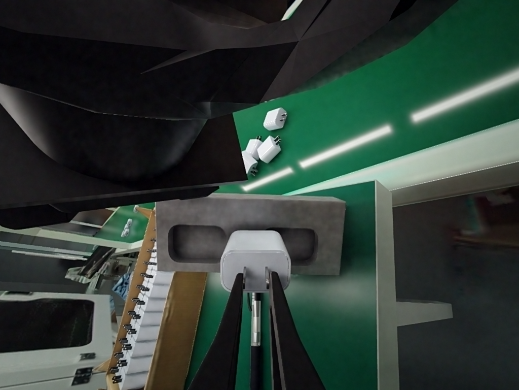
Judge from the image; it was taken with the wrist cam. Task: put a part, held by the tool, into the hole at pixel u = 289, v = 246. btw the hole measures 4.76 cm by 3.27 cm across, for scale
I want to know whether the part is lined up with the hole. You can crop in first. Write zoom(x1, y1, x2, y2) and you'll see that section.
zoom(130, 130, 360, 360)
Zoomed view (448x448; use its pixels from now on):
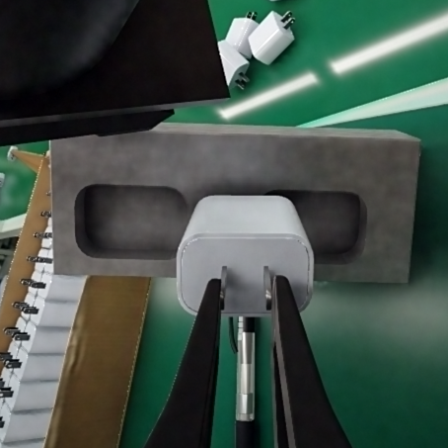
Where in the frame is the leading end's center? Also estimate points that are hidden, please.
(245, 227)
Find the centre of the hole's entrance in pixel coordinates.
(310, 227)
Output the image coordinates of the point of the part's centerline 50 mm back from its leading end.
(245, 287)
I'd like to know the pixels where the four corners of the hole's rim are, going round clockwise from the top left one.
(256, 188), (368, 192), (363, 265), (254, 262)
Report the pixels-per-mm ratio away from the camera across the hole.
2.2
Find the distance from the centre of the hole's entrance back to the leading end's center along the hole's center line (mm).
5.6 mm
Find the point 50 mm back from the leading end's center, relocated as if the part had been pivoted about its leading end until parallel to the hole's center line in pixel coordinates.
(244, 292)
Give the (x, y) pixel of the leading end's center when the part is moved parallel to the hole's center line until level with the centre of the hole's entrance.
(245, 222)
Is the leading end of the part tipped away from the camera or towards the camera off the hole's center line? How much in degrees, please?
away, 2°
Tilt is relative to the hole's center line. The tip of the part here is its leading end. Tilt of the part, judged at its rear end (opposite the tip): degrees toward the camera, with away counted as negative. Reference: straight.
2°
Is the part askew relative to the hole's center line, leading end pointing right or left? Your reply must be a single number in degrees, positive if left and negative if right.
1
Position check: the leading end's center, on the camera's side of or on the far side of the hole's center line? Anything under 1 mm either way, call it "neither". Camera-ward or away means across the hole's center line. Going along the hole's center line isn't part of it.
camera's side
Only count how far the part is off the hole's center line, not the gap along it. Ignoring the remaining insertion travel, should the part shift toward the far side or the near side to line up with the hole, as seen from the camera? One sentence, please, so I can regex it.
It should shift toward the far side.
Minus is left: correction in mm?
26.9 mm
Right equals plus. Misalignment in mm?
-26.9 mm
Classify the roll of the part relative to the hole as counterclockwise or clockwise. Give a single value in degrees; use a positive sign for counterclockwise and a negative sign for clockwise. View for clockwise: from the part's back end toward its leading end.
1
